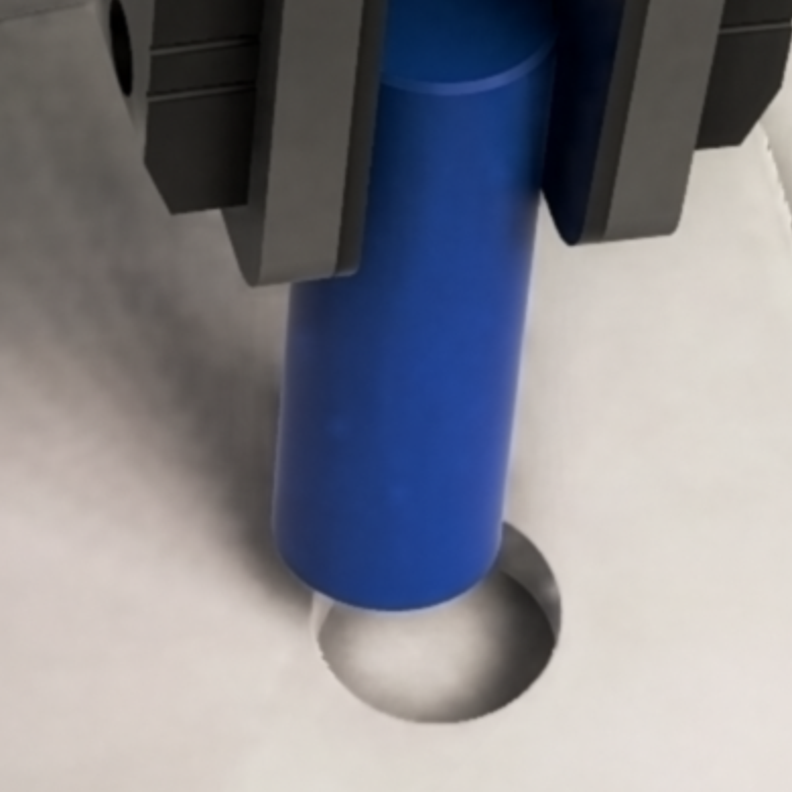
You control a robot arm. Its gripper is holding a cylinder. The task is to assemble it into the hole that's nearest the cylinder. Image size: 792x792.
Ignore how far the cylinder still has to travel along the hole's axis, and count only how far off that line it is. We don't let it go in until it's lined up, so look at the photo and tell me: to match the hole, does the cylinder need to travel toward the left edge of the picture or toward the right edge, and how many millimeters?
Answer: Toward the right edge, 3.5 mm

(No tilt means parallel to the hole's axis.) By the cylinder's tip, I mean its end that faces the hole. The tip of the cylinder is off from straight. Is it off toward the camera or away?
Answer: toward

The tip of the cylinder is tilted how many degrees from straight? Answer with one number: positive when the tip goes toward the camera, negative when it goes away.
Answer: +15°

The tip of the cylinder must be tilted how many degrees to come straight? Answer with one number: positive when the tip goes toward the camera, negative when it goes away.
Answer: -15°

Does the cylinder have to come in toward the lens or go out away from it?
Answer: in

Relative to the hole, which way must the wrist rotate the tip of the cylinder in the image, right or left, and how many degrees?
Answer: Right, 4 degrees
